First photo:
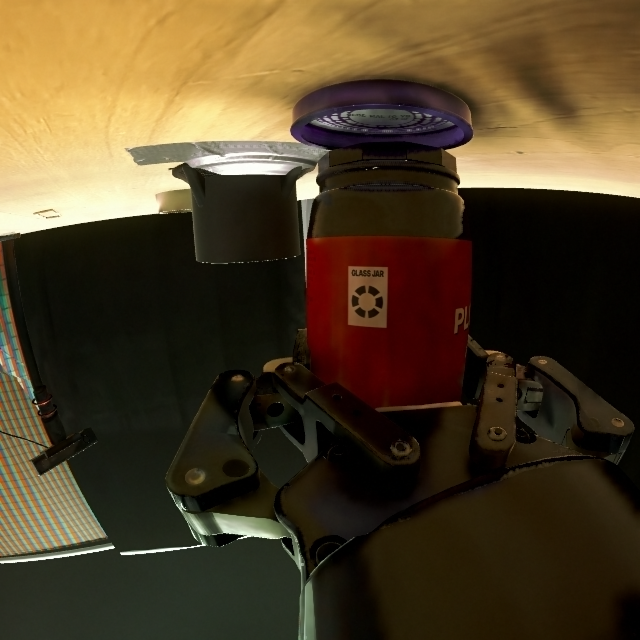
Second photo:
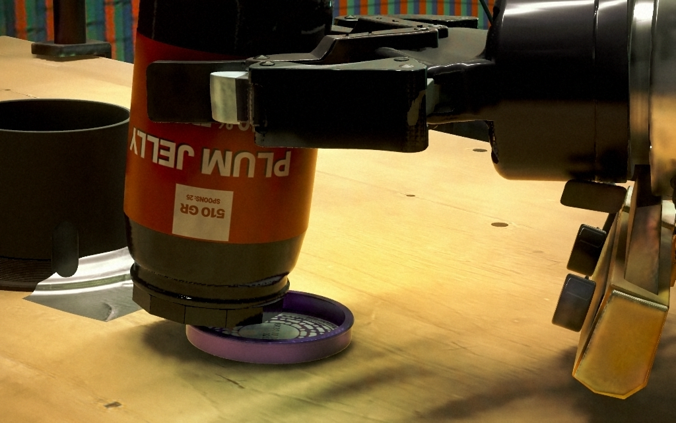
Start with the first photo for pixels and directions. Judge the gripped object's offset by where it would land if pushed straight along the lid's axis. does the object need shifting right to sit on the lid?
no
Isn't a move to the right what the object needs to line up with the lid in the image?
No
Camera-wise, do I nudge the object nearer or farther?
nearer
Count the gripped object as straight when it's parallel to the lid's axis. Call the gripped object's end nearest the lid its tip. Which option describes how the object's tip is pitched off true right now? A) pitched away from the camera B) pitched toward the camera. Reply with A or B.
A
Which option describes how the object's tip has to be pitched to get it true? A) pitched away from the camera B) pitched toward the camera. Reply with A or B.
B
